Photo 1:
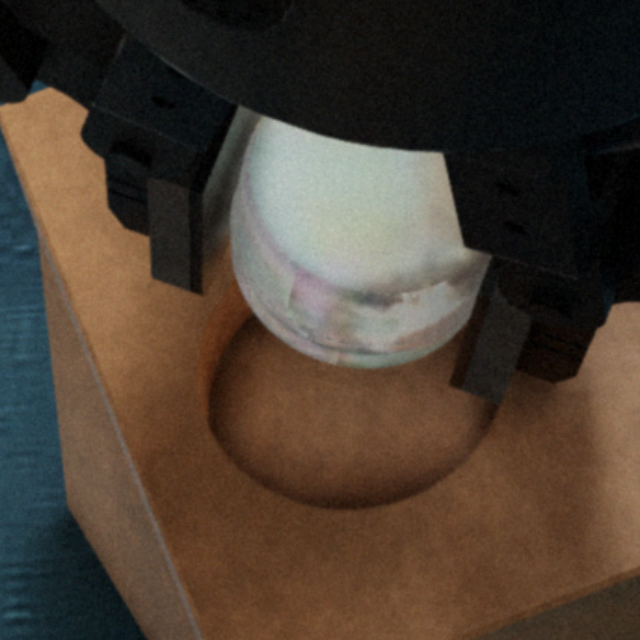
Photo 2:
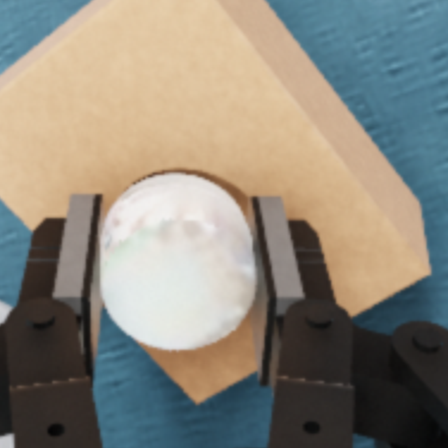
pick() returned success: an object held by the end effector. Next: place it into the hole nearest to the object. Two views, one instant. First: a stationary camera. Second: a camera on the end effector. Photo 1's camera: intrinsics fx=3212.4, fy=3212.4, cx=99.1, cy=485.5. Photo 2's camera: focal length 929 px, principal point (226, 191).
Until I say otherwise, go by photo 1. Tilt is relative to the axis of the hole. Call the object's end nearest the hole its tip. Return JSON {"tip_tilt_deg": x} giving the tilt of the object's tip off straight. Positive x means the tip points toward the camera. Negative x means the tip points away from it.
{"tip_tilt_deg": -3}
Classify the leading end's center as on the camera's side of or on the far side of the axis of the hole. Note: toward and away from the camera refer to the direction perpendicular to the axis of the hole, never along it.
far side
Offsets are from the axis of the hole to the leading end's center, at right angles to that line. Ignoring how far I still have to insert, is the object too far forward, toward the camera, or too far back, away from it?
It's too far back.
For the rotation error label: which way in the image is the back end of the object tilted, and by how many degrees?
Right, 11°
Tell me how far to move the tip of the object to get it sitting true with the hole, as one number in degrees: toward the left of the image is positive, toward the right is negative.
-11°
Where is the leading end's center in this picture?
(358, 250)
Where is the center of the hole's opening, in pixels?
(349, 366)
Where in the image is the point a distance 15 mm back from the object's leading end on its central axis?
(373, 191)
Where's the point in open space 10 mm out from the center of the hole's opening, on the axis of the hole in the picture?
(343, 330)
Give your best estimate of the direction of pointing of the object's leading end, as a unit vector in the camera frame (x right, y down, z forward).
[-0.04, 0.39, 0.92]
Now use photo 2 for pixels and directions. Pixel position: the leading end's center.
(175, 239)
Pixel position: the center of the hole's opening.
(187, 242)
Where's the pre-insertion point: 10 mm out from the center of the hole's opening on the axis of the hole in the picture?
(181, 265)
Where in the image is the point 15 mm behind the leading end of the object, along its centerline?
(177, 275)
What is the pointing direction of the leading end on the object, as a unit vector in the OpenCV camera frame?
[-0.08, -0.43, 0.90]
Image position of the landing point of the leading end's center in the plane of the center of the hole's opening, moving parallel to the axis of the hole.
(185, 208)
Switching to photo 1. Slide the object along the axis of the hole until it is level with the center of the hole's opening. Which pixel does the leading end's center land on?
(367, 303)
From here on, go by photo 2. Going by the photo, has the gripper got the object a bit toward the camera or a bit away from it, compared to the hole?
A bit toward the camera, 8.5 mm.
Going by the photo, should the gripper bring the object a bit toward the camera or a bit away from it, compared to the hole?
A bit away from the camera, 8.5 mm.
